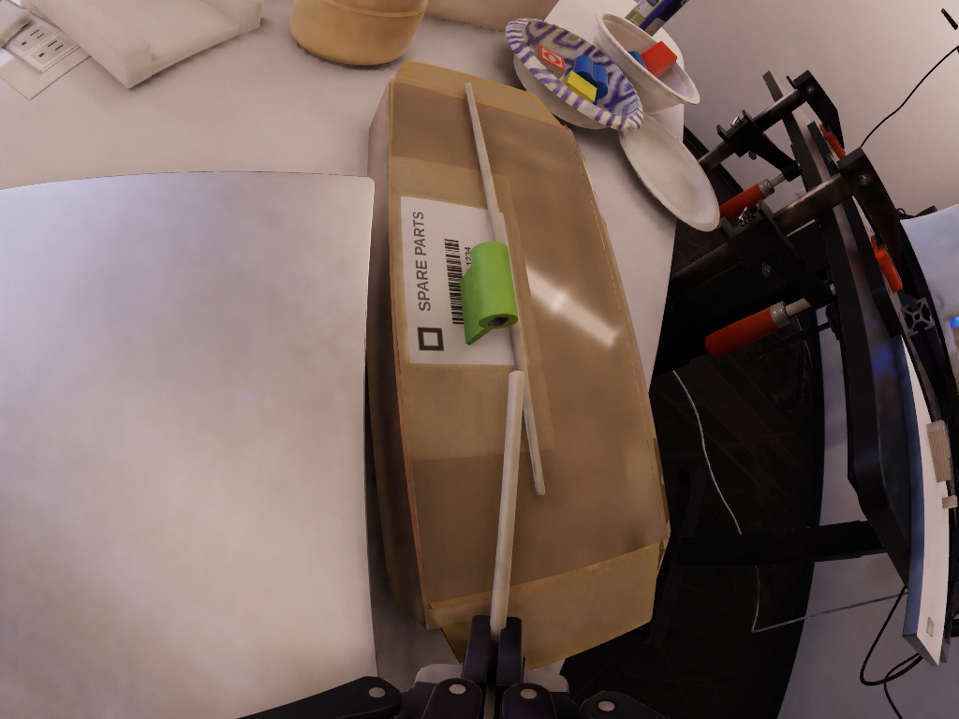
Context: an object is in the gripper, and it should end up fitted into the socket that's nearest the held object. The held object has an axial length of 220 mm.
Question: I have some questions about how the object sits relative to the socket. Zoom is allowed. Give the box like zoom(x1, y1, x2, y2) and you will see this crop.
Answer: zoom(440, 270, 620, 450)
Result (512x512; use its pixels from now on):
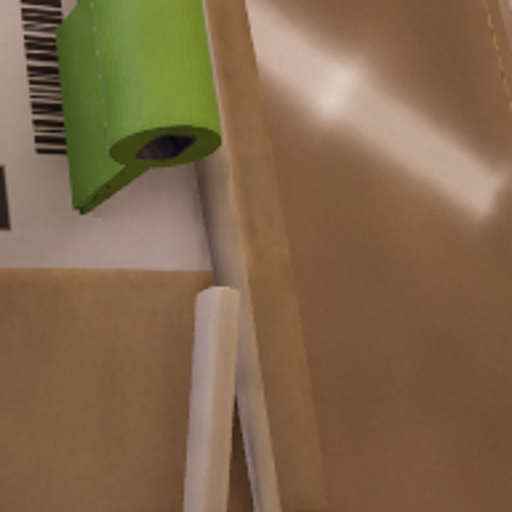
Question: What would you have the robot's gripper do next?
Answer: Swing the object's back end 10° right, pivoting on its leading end. Move the object 3.9 mm left and 2.7 mm away from the camera. Then slide it straight in.
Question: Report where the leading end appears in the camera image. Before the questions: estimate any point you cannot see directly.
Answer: x=218, y=291
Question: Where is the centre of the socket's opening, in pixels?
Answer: x=165, y=147
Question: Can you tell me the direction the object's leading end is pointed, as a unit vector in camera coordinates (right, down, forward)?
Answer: [0.07, -0.96, 0.26]
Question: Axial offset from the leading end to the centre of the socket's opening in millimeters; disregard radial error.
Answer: 19.1 mm
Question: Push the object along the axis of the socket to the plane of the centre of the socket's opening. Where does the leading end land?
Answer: x=197, y=135
